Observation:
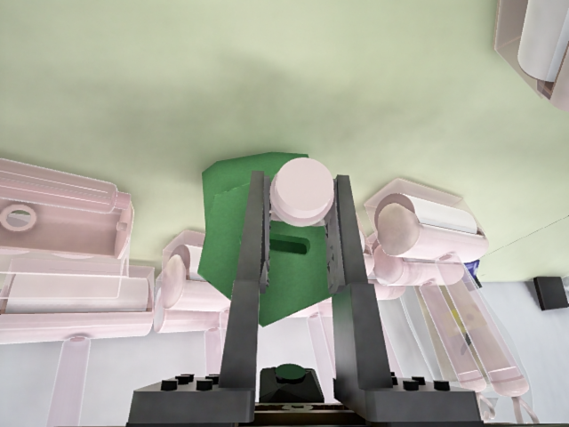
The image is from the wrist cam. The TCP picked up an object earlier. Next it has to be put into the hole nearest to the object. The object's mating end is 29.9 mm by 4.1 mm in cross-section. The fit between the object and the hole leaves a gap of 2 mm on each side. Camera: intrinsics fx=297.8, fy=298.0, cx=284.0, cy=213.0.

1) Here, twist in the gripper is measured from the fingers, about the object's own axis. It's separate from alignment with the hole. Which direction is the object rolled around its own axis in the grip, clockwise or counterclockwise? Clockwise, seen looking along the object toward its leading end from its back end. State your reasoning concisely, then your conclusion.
Across its leading end, its midline runs from (266, 216) to (319, 224)
Square in the fingers, that would run from (265, 219) to (319, 221)
So it's rolled about 7° clockwise
Answer: Clockwise
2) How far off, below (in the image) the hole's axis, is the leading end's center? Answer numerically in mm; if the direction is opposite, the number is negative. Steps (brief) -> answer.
Leading end at (292, 220), hole at (274, 242)
Gap along the axis ≈ 10.4 mm
Pushed straight in, it lands at (290, 226)
Its miss has a component of 16.0 px up in the image
Scale that way ≈ 2.06 px/mm
Offset = 16.0 / 2.06 = 7.8 mm
Answer: -7.8
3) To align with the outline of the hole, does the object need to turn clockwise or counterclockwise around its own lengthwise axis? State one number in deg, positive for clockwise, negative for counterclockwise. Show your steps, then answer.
Across its leading end, its midline runs from (266, 216) to (319, 224)
Matched to the hole, that would run from (265, 216) to (319, 224)
So it's rolled about 0°
Answer: 0
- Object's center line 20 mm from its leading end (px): (298, 204)
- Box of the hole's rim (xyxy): [239, 229, 310, 254]
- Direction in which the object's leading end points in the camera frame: [-0.07, 0.32, 0.94]
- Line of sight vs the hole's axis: 12 deg
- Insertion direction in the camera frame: [-0.07, 0.30, 0.95]
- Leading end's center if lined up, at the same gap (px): (275, 237)
